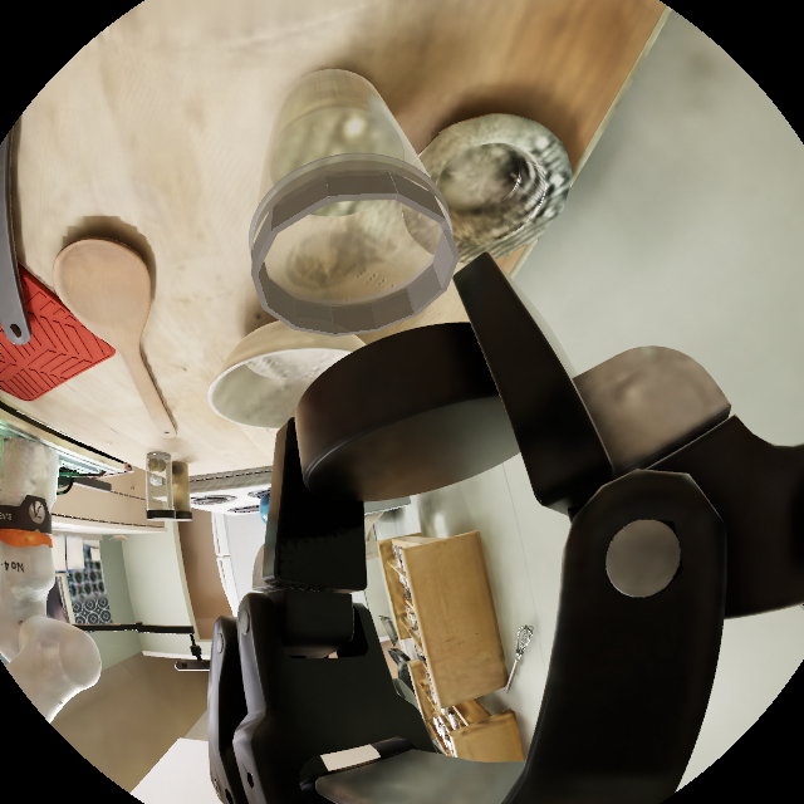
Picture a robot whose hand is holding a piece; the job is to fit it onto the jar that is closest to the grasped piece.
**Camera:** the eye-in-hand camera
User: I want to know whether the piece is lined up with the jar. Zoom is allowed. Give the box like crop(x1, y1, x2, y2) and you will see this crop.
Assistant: crop(150, 20, 630, 500)
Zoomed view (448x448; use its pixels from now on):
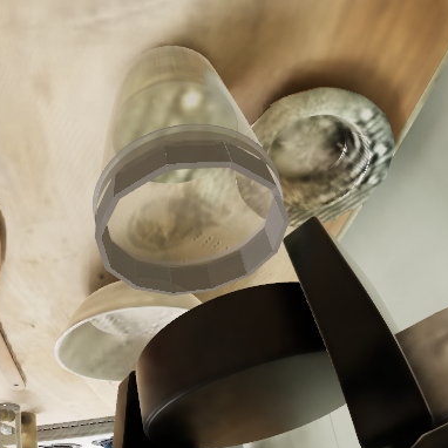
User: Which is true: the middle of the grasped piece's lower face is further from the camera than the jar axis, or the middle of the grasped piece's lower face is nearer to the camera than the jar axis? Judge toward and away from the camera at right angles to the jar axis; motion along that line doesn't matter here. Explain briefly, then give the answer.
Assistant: Leading end at (251, 361), jar at (194, 242)
Gap along the axis ≈ 26.3 mm
Pushed straight on, it lands at (227, 266)
Its miss has a component of 31.0 px further from the camera
Scale that way ≈ 2.58 px/mm
Offset = 31.0 / 2.58 = 12.0 mm
So: Further
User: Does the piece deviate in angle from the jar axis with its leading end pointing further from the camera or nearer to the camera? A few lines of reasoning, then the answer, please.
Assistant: Leading end at (251, 361)
10 mm back along its center line: (265, 402)
If it were straight, that would be at (263, 404)
The difference has a component of 1.2 px nearer to the camera
At about 0.86 px/mm, that's 1.2 / 0.86 = 1.4 mm
Its tail end leans asin(1.4 / 10) = 8° that way, so its leading end points further from the camera
So: Further
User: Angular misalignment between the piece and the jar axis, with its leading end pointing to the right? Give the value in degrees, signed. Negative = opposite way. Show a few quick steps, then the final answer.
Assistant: Leading end at (251, 361)
10 mm back along its center line: (265, 402)
If it were straight, that would be at (263, 404)
The difference has a component of 2.2 px to the right
At about 4.76 px/mm, that's 2.2 / 4.76 = 0.5 mm
Its tail end leans asin(0.5 / 10) = 3° that way, so its leading end points to the left
So: -3
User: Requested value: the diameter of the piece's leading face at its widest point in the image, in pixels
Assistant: 230
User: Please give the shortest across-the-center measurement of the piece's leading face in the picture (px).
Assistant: 110
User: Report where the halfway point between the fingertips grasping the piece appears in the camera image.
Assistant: (227, 327)
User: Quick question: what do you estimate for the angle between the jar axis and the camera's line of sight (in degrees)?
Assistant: 48
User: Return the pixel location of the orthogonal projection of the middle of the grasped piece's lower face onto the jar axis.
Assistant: (217, 348)
